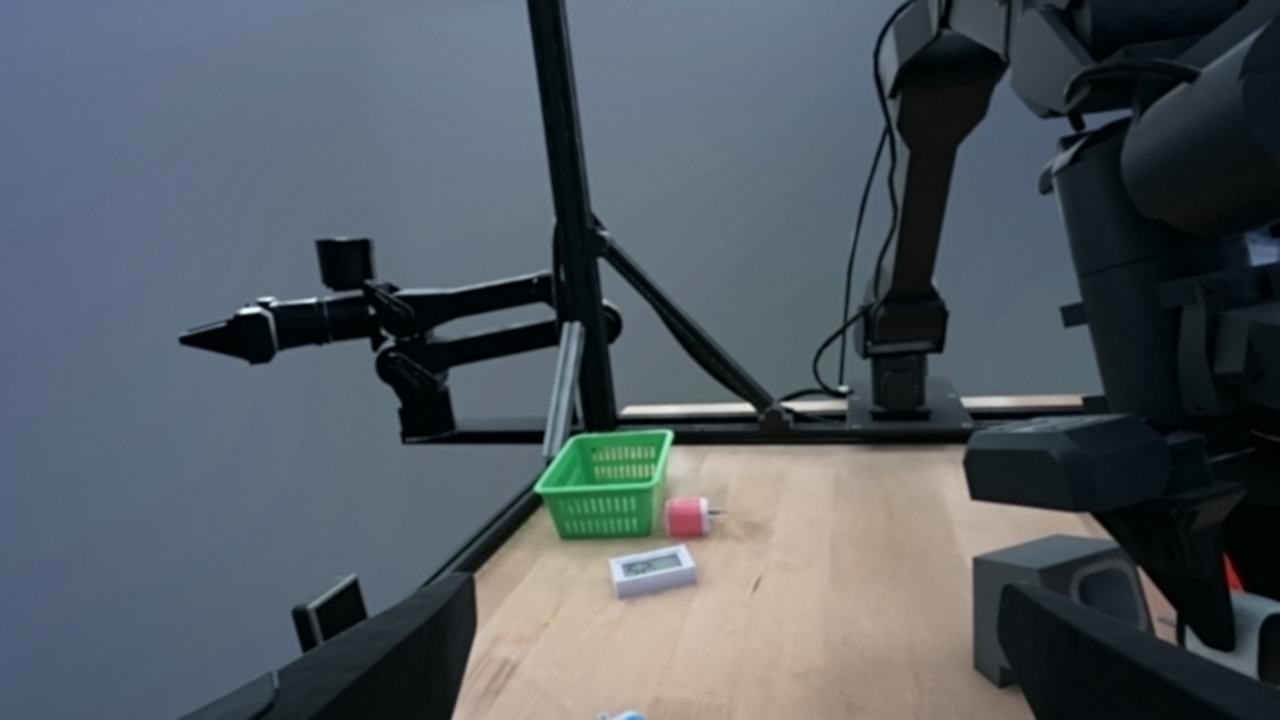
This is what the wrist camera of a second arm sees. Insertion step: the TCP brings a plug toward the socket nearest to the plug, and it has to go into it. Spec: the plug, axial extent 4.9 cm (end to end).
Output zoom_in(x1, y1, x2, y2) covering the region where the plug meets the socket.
zoom_in(990, 430, 1280, 720)
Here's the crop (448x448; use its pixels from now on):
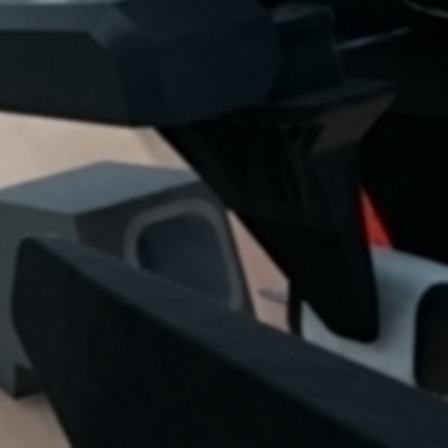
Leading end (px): (264,269)
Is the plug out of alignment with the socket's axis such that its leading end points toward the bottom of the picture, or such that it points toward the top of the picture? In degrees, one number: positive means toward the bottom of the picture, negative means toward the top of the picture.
-9
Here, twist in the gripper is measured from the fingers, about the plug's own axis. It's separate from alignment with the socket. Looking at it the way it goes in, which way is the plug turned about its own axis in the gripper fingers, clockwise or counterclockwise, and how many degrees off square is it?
13° clockwise
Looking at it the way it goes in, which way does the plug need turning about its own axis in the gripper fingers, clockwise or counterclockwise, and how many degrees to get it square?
13° counterclockwise
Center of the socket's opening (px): (183,269)
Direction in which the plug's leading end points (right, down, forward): [-0.23, 0.00, 0.97]
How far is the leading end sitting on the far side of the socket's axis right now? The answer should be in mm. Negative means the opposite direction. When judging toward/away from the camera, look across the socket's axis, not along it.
-2
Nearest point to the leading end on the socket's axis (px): (269,288)
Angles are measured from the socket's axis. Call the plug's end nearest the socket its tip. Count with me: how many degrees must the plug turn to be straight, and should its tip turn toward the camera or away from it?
4 degrees, away from the camera.
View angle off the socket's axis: 46°
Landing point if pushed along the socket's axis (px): (179,252)
